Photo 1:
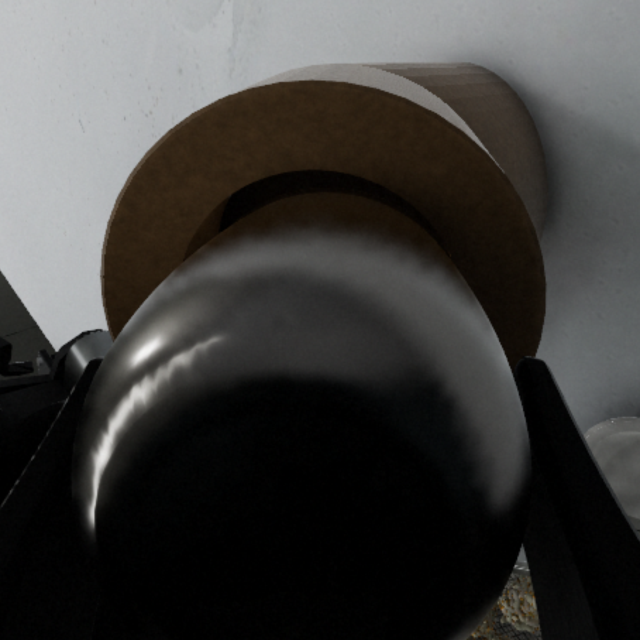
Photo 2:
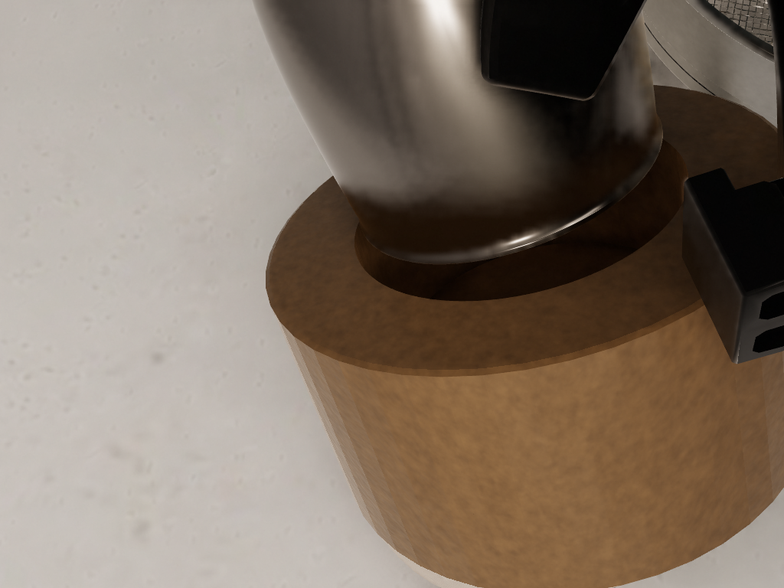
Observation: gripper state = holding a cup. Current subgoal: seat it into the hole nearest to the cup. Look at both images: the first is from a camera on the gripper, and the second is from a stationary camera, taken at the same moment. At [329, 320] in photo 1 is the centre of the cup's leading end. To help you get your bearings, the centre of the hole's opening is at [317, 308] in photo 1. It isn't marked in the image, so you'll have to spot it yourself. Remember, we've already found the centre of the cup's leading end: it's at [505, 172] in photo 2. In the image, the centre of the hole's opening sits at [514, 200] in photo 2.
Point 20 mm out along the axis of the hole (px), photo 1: [307, 348]
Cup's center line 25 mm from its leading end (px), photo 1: [320, 369]
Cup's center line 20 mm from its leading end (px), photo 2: [478, 93]
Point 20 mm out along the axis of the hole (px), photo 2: [495, 120]
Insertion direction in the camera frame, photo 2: [0.27, 0.80, 0.53]
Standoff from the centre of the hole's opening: 5 mm
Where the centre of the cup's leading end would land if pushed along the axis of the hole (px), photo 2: [510, 192]
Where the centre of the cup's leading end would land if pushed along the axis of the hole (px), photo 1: [331, 310]

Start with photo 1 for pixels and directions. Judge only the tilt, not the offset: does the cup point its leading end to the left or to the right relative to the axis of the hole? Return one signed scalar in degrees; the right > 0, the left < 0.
0

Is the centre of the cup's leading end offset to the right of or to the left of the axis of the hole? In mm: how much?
4 mm right

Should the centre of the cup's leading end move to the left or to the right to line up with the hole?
Left

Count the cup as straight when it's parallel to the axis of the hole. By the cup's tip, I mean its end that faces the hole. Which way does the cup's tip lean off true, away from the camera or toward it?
Away

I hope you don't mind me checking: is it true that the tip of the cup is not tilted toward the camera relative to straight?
Yes

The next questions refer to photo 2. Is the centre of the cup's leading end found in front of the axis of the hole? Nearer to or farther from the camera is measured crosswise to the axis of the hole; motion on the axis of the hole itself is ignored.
No

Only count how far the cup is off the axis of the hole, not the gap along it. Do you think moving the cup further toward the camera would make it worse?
No
